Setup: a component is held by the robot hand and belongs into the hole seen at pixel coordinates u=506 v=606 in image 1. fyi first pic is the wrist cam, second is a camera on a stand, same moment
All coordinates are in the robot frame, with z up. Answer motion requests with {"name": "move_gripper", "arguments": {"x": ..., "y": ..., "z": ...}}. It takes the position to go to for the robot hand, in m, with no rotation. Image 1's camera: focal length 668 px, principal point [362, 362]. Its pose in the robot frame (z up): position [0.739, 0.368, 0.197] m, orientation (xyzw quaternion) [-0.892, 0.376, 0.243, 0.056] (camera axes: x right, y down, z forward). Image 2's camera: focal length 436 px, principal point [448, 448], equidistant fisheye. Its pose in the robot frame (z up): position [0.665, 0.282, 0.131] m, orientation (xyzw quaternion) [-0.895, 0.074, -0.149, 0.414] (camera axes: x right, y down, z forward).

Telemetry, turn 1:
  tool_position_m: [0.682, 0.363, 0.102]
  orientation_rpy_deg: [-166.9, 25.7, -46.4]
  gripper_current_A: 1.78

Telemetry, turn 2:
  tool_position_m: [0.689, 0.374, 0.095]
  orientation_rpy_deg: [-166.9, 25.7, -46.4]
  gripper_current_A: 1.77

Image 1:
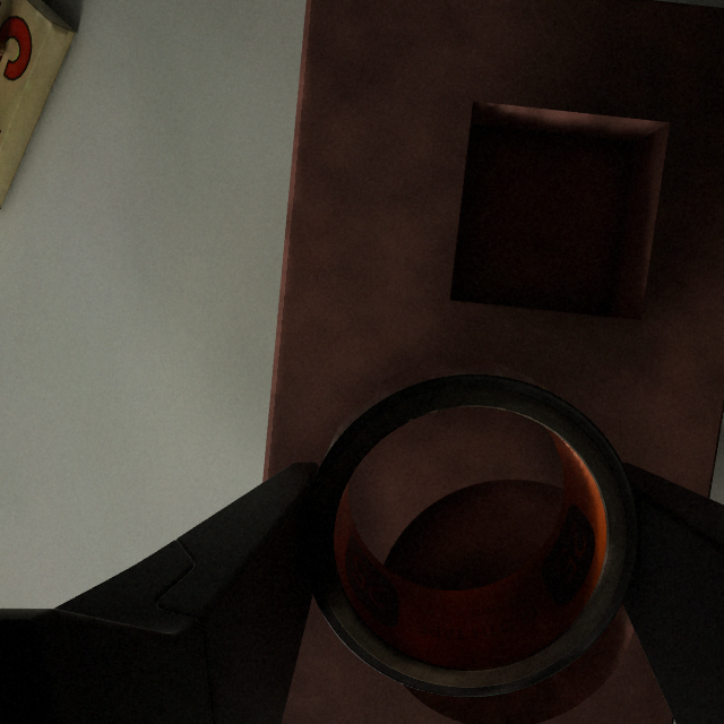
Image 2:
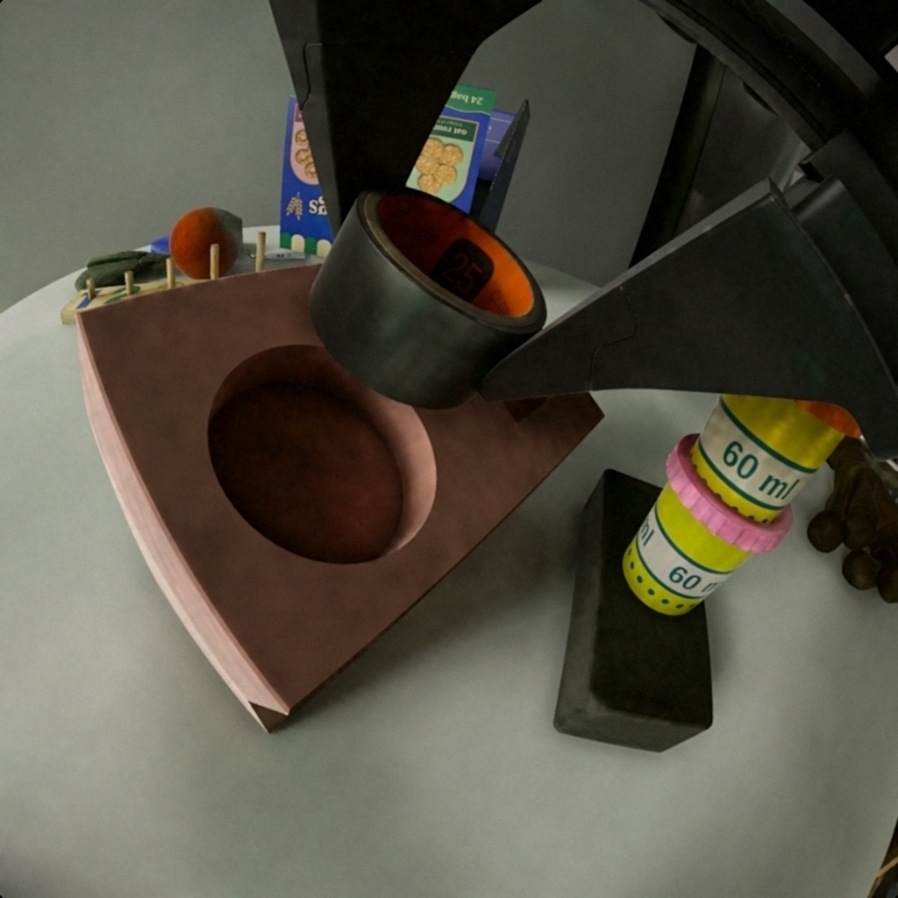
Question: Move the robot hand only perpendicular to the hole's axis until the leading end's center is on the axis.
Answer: {"name": "move_gripper", "arguments": {"x": 0.676, "y": 0.348, "z": 0.089}}
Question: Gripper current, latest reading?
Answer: 1.77 A
